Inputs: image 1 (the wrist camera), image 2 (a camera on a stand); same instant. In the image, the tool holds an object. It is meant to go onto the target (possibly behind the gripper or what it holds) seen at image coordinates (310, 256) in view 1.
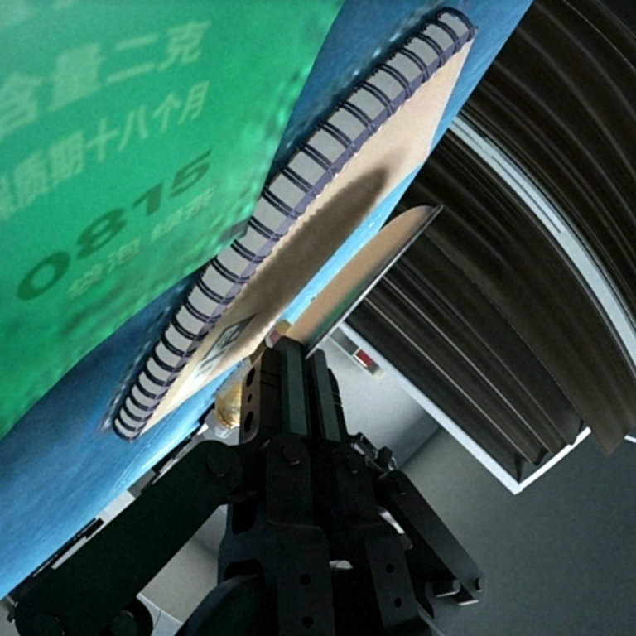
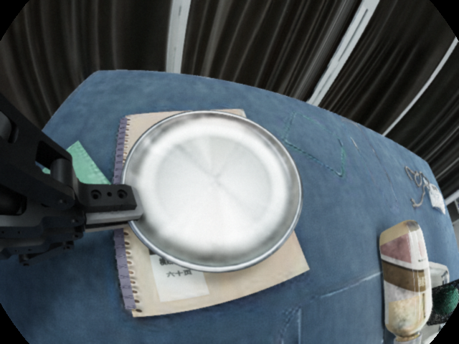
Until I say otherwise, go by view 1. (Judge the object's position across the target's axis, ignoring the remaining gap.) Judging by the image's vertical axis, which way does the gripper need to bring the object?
Up
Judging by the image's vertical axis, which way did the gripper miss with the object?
Down
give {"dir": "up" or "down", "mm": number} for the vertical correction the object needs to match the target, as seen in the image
{"dir": "up", "mm": 7.0}
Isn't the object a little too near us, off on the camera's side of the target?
No
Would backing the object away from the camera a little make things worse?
Yes
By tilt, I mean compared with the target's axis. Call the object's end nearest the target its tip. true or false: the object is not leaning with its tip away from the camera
false
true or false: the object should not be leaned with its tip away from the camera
true
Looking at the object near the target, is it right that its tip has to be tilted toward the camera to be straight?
Yes
